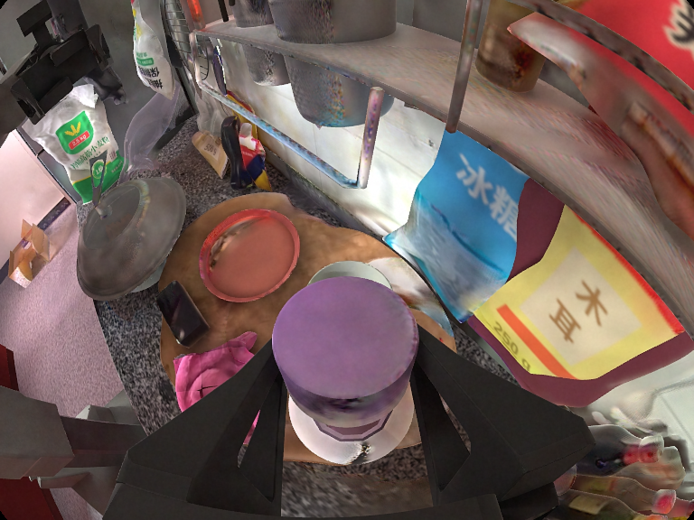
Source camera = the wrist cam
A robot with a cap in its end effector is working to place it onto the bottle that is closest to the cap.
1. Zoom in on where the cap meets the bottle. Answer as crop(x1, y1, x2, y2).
crop(250, 290, 450, 490)
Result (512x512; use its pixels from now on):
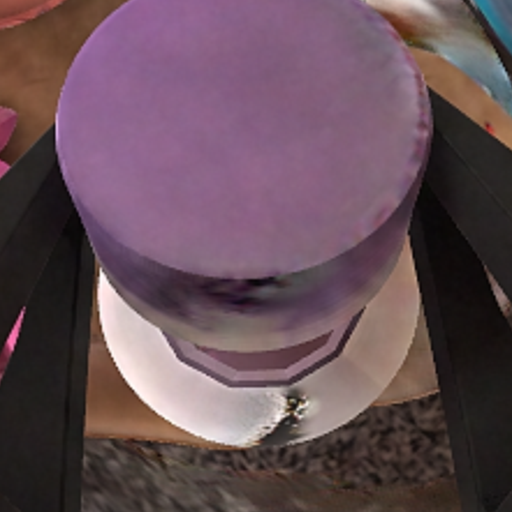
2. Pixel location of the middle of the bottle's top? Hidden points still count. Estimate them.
[256, 283]
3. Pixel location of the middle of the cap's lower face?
[247, 197]
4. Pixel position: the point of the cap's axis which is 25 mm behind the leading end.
[242, 112]
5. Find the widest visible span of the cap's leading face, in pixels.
322 px
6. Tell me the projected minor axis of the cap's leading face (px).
285 px
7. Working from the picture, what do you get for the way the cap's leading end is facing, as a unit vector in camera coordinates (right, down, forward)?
[0.02, 0.72, 0.70]
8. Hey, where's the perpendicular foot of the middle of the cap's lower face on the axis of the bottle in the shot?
[253, 275]
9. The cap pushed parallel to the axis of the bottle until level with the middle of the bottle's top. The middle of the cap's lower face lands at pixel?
[252, 223]
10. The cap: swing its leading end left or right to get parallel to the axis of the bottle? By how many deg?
0°
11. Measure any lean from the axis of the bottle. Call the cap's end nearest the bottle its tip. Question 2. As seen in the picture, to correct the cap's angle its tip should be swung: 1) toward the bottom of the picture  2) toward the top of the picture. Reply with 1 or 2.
2
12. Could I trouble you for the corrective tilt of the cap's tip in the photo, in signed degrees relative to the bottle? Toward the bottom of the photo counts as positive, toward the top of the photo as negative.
-16°
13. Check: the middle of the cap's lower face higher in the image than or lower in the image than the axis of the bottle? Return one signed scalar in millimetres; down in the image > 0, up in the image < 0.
-12
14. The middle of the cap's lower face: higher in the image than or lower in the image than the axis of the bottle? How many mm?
higher, 12 mm
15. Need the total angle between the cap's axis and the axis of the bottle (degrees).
16°
